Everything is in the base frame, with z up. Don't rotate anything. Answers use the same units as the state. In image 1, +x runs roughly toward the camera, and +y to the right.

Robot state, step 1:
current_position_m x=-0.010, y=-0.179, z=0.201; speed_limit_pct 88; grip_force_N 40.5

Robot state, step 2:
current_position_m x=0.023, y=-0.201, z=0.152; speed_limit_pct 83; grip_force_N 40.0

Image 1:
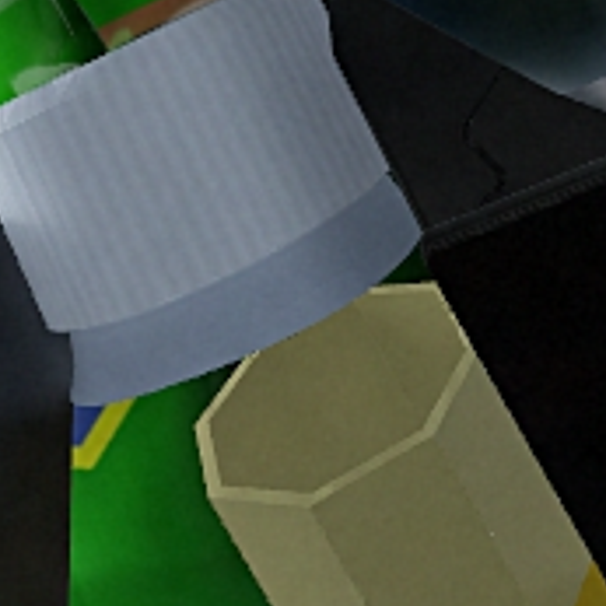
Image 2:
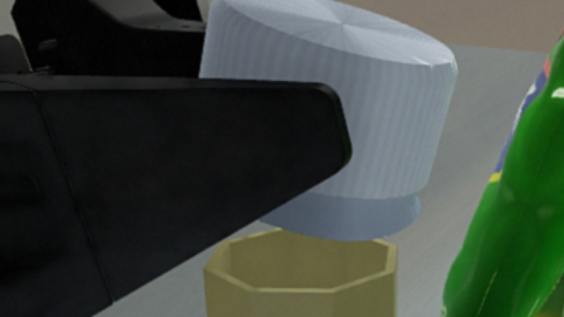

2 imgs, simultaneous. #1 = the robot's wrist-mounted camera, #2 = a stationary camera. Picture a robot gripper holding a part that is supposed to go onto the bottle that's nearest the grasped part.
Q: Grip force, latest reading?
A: 40.0 N
